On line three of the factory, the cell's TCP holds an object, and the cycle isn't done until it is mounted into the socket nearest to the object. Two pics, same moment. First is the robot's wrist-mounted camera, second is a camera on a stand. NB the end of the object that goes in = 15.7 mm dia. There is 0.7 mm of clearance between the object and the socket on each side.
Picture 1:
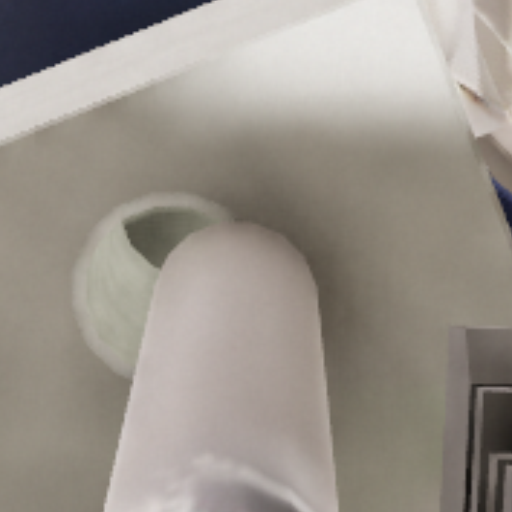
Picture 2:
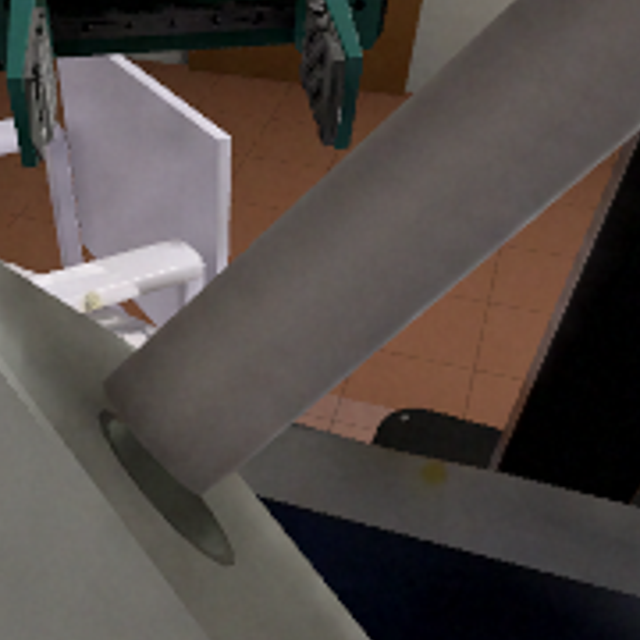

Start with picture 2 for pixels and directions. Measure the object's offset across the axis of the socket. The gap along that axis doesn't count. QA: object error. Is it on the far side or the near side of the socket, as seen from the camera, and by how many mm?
Far side, 4.3 mm
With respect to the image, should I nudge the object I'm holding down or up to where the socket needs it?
down
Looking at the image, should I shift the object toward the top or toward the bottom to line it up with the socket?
Shift it toward the bottom of the image.
